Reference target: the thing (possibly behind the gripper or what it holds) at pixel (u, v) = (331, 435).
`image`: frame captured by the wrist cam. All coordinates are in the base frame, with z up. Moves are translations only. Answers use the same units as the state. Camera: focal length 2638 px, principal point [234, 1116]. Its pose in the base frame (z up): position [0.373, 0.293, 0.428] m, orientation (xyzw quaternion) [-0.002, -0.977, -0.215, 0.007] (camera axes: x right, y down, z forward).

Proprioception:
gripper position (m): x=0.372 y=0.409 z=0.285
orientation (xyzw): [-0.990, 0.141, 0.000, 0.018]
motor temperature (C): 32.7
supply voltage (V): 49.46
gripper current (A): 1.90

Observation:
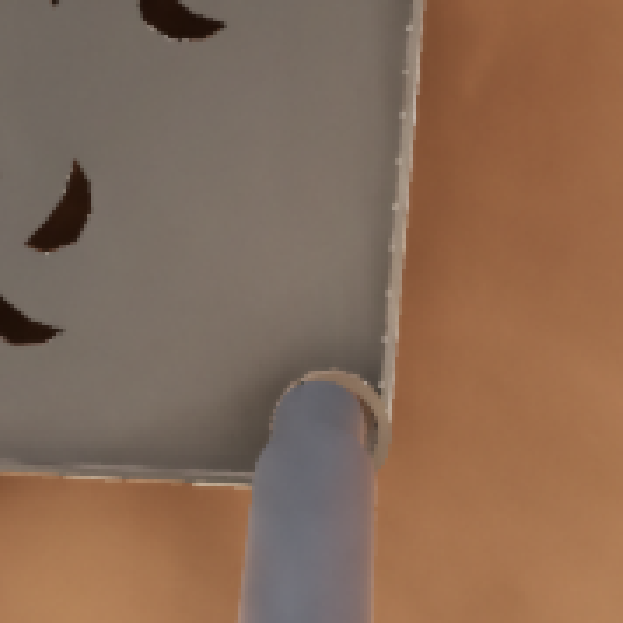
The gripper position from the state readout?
x=0.372 y=0.409 z=0.285
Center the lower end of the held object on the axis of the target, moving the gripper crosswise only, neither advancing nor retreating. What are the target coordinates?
x=0.370 y=0.411 z=0.285
